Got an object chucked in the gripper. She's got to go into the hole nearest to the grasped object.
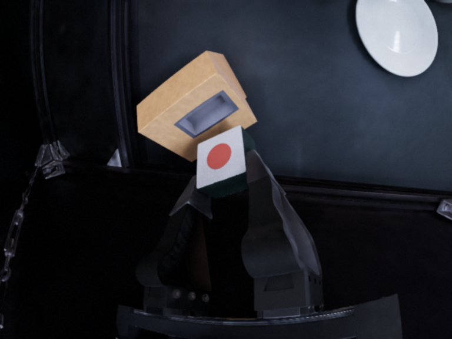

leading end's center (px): x=226, y=142
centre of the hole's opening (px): x=206, y=116
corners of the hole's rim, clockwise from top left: x=177, y=122, x=219, y=93, x=234, y=110, x=195, y=135
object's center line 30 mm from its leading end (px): x=228, y=178
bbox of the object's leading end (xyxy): [197, 124, 254, 157]
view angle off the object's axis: 51°
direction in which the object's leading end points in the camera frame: [-0.05, -0.85, 0.52]
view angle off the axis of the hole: 46°
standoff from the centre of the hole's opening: 19 mm
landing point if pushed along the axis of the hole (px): x=218, y=123
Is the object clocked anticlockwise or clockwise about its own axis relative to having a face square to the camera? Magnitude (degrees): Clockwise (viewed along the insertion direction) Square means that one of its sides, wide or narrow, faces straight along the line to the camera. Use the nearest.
anticlockwise, 30°
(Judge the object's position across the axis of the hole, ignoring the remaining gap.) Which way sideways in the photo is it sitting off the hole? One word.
right
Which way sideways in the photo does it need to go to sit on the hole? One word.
left
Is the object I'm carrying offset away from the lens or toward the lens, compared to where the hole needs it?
It's offset away from the lens.
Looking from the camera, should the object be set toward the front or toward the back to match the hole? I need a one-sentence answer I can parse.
It should be set toward the front.
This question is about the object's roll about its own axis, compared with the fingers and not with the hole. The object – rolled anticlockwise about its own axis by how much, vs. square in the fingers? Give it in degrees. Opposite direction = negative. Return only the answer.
0
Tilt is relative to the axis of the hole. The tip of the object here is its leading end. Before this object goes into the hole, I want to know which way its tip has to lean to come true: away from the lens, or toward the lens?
Toward the lens
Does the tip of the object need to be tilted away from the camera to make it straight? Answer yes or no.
no
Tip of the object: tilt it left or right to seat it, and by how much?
Left by 14°
